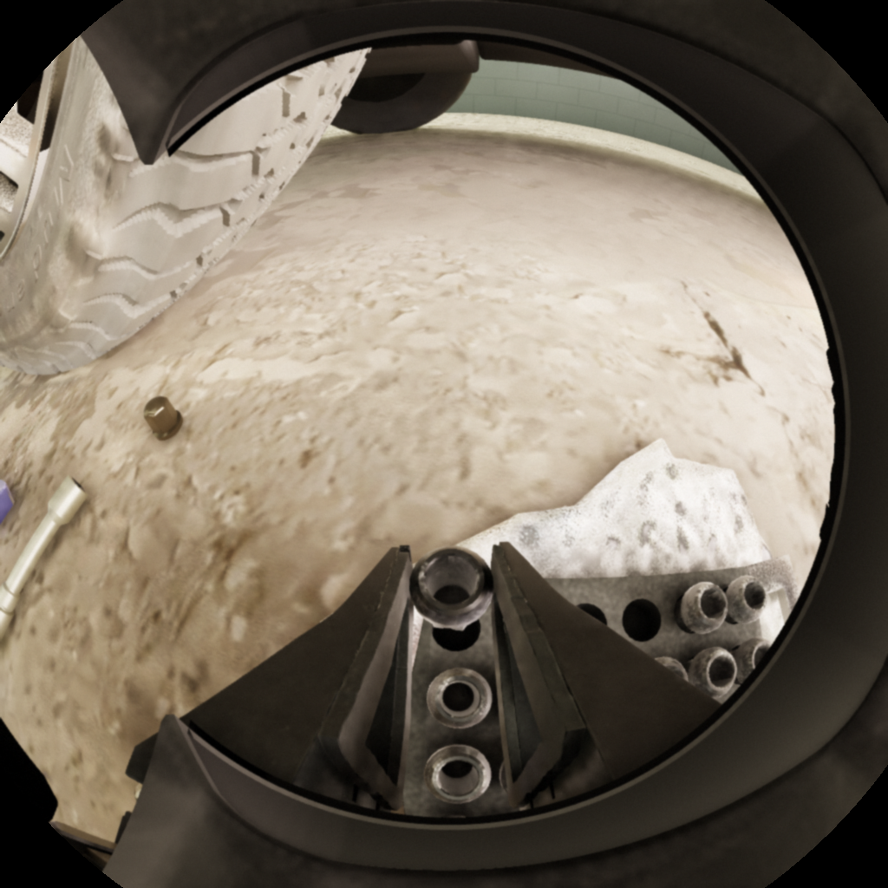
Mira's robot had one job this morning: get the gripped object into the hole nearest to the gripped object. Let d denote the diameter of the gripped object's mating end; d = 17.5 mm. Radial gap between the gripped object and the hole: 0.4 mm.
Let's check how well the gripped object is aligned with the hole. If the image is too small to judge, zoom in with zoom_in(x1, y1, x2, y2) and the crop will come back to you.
zoom_in(400, 550, 540, 690)
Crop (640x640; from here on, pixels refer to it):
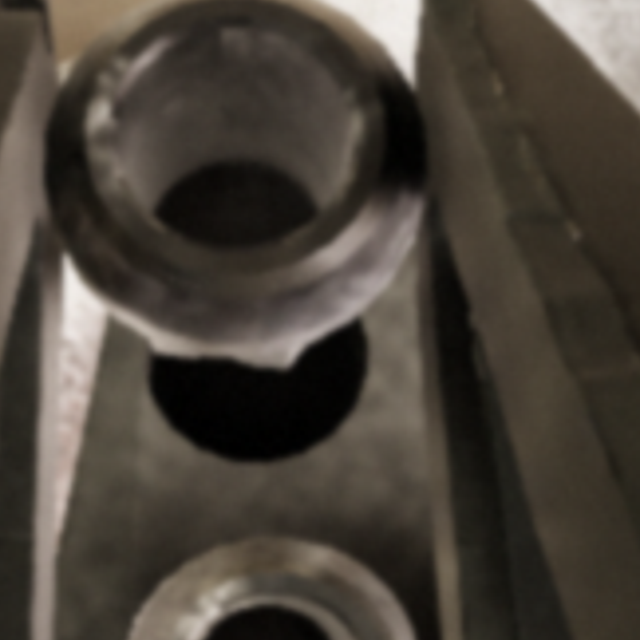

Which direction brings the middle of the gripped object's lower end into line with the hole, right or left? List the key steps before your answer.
Lower end at (236, 256), hole at (255, 355)
Gap along the axis ≈ 27.8 mm
Pushed straight in, it lands at (231, 329)
Its miss has a component of 24.6 px left
Scale that way ≈ 12.14 px/mm
Offset = 24.6 / 12.14 = 2.0 mm
So: Right

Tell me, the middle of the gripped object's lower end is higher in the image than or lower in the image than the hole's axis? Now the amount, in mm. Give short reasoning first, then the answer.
Lower end at (236, 256), hole at (255, 355)
Gap along the axis ≈ 27.8 mm
Pushed straight in, it lands at (231, 329)
Its miss has a component of 26.6 px up in the image
Scale that way ≈ 11.51 px/mm
Offset = 26.6 / 11.51 = 2.3 mm
So: 2.3 mm higher
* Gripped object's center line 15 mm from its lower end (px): (235, 198)
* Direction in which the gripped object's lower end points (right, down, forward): [0.02, 0.62, 0.78]
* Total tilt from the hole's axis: 1°
